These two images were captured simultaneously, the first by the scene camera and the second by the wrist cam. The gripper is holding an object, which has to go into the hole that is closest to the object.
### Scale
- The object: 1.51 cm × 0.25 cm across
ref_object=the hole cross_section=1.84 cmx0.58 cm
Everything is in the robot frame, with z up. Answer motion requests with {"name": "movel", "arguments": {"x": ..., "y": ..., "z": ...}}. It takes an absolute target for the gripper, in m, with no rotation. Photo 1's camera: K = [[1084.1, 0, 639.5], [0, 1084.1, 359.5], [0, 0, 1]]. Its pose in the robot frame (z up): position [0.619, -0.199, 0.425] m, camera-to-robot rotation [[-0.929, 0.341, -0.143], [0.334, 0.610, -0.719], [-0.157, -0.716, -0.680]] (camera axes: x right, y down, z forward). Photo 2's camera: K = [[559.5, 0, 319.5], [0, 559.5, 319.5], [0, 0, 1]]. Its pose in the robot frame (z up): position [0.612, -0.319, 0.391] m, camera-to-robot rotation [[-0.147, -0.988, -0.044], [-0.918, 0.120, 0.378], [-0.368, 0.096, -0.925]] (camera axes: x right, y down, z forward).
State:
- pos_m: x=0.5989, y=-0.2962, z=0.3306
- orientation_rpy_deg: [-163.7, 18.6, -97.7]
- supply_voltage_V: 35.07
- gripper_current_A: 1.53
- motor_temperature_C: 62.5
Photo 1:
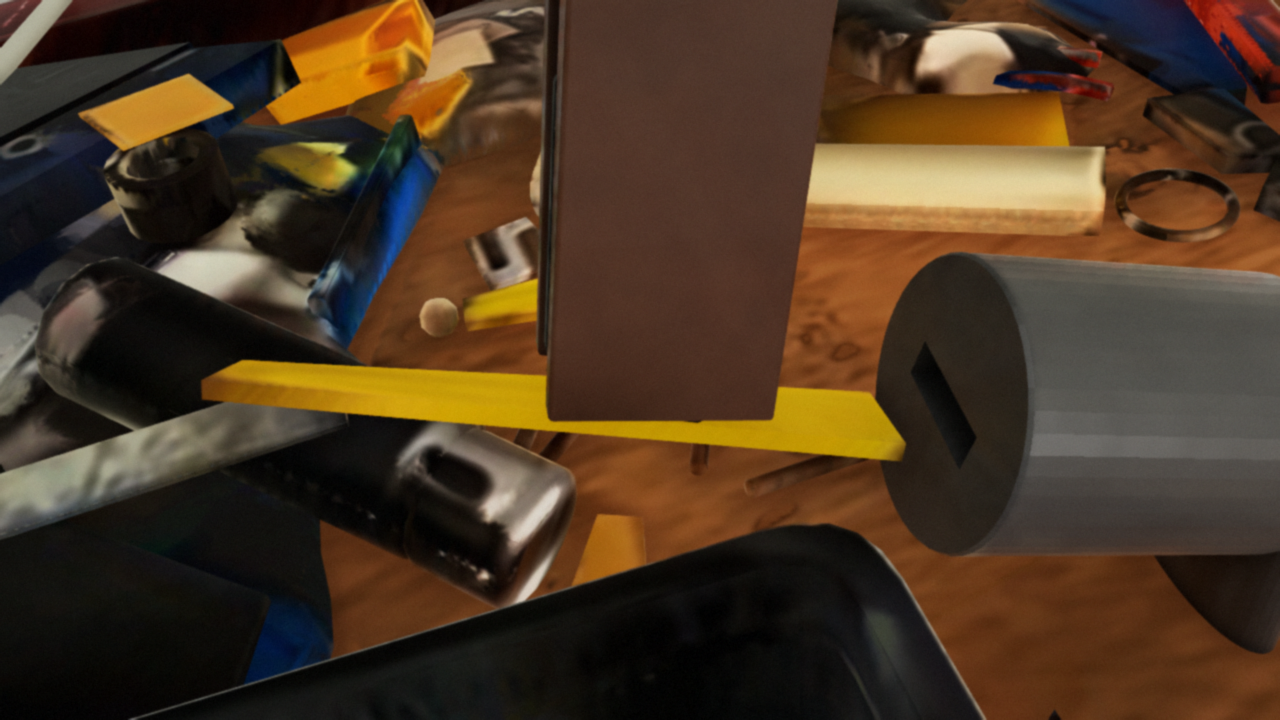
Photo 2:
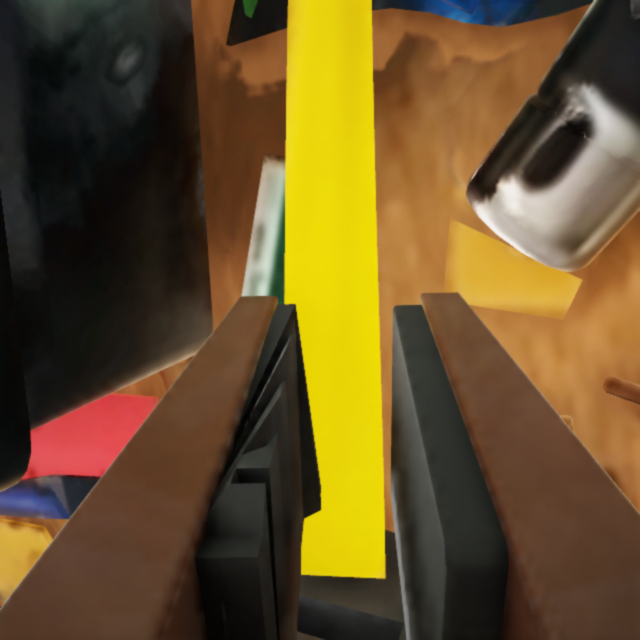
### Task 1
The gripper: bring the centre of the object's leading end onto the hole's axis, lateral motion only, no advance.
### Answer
{"name": "movel", "arguments": {"x": 0.5976, "y": -0.2971, "z": 0.3336}}
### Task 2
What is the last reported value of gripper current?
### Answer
1.53 A
